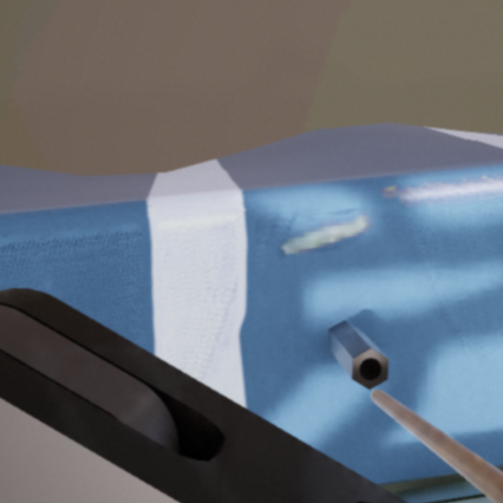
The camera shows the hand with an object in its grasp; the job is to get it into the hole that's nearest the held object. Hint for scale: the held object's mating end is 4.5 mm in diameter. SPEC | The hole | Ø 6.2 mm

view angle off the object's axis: 19°
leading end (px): (375,394)
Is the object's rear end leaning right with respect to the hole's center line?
yes
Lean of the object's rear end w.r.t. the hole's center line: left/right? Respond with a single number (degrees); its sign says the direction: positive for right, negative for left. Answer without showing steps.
6
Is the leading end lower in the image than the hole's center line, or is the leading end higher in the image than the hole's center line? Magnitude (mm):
lower, 4 mm
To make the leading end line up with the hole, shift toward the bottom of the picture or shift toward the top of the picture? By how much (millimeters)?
up, 4 mm
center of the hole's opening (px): (370,369)
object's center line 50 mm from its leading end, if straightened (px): (411,440)
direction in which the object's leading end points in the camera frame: [-0.28, 0.00, 0.96]
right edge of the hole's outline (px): (381,368)
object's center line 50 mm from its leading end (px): (433,437)
